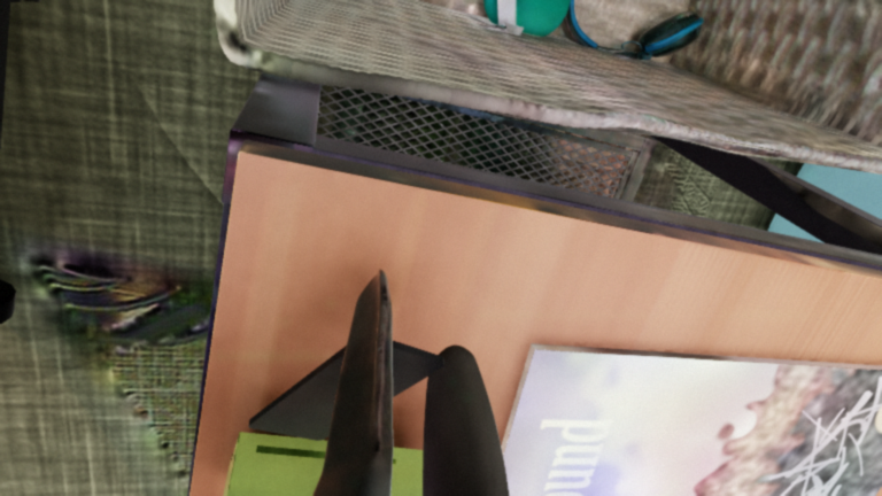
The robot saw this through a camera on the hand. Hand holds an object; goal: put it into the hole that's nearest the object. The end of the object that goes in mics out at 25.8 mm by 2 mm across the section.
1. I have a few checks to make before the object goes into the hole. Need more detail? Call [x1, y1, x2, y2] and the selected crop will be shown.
[140, 146, 490, 496]
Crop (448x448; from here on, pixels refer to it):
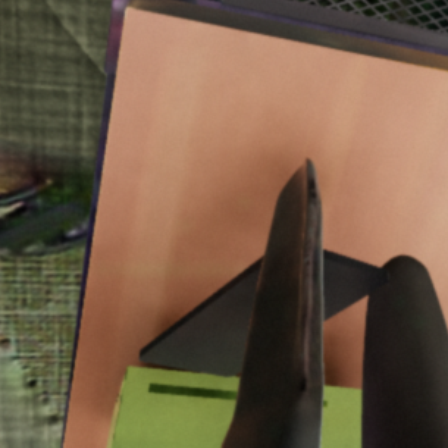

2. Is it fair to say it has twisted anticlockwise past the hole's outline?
Yes

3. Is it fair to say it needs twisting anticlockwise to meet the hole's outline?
No

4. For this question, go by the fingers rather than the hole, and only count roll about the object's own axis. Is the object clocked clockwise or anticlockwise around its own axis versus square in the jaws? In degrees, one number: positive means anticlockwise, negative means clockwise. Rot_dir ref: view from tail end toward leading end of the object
1

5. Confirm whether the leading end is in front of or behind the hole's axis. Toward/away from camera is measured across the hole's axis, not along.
In front

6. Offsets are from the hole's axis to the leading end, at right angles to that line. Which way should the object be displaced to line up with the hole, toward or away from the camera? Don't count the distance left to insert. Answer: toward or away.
away

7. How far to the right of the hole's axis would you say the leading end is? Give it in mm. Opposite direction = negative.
-5.3

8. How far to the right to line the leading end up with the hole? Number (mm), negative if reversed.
5.3

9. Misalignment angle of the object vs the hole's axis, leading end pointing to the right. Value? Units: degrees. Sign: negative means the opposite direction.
-17

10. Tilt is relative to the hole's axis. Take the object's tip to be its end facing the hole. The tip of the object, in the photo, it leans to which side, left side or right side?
left

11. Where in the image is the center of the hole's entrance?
(194, 392)

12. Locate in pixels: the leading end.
(185, 365)

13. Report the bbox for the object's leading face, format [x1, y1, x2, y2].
[136, 352, 230, 378]

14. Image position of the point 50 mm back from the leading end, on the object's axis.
(294, 291)

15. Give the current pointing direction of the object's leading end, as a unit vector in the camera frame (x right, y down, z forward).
[-0.63, 0.51, 0.59]

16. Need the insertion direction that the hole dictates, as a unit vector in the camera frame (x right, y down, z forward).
[-0.37, 0.62, 0.70]

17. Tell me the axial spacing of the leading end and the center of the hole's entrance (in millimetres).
36.2 mm

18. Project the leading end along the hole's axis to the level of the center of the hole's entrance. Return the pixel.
(164, 413)

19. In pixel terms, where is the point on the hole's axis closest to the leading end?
(219, 342)

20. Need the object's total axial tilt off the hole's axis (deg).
17°
